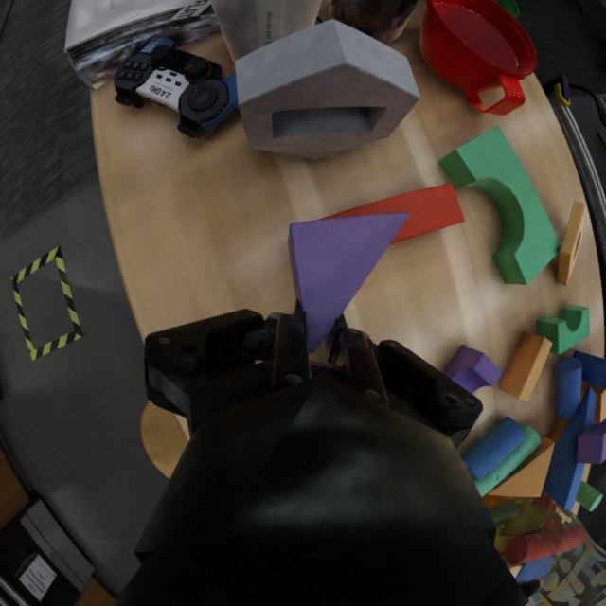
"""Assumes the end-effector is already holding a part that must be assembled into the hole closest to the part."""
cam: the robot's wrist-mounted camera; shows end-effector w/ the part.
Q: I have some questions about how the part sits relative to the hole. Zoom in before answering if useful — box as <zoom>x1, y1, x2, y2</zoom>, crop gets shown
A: <zoom>180, 80, 520, 420</zoom>
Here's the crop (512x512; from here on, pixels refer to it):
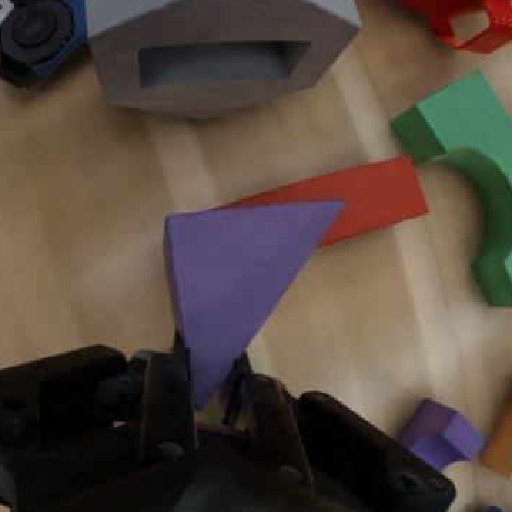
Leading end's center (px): (249, 219)
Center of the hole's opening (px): (222, 62)
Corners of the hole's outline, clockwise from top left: (138, 48), (313, 41), (288, 78), (140, 88)
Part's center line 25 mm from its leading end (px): (260, 275)
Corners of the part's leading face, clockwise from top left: (164, 214), (345, 197), (313, 225), (161, 242)
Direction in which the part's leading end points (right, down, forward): [-0.16, -0.99, 0.06]
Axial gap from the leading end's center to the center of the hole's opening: 76.1 mm
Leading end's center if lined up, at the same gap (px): (250, 219)
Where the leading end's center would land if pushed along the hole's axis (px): (222, 62)

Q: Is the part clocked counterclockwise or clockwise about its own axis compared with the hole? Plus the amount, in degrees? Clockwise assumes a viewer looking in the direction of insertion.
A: Clockwise, 2 deg

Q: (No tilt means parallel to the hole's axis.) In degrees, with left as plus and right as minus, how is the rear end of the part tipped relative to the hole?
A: -3°

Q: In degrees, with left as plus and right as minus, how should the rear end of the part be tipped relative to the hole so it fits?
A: +3°

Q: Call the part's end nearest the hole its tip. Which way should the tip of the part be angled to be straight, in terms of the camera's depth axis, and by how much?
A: Toward the camera, 9°

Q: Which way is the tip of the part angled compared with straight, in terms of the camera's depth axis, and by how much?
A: Away from the camera, 9°

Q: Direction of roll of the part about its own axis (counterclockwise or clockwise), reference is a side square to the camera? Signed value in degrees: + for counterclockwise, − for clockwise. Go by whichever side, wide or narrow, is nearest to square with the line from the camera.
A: -16
